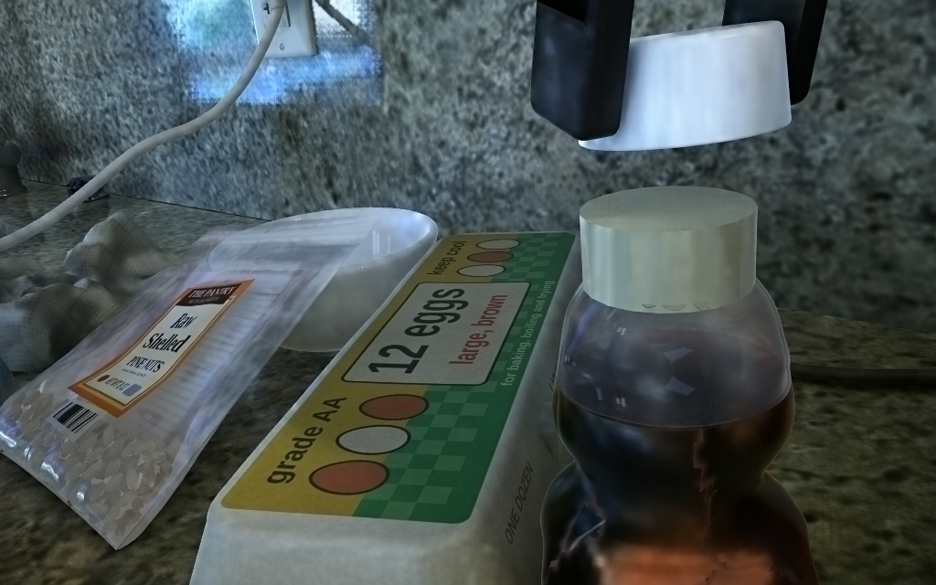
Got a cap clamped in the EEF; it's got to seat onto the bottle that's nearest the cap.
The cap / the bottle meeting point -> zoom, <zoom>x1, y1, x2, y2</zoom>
<zoom>500, 0, 880, 380</zoom>
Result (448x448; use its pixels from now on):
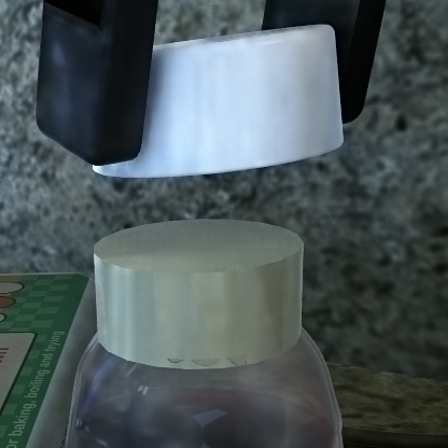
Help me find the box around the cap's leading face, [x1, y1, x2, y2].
[93, 136, 343, 178]
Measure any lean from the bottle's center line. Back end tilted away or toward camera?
away
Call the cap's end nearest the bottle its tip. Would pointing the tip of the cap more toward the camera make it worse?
Yes
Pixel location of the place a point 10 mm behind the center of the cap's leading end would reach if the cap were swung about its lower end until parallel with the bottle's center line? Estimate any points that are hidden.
[213, 95]
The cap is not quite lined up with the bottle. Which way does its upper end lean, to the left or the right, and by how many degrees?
To the left, 3°
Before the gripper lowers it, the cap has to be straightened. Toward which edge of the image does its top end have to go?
Right
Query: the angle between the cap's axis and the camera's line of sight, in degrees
83
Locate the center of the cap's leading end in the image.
[214, 156]
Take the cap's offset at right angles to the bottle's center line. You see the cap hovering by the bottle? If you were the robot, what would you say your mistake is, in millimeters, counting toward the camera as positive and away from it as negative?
-2 mm
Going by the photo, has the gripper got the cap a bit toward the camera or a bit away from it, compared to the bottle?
A bit away from the camera, 2 mm.
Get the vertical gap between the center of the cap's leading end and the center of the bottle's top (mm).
15
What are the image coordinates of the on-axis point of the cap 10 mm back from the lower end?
[210, 95]
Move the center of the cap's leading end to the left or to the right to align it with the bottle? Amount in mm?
3 mm left
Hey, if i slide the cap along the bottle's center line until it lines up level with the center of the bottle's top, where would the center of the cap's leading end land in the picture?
[214, 239]
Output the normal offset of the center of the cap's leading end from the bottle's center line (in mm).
4
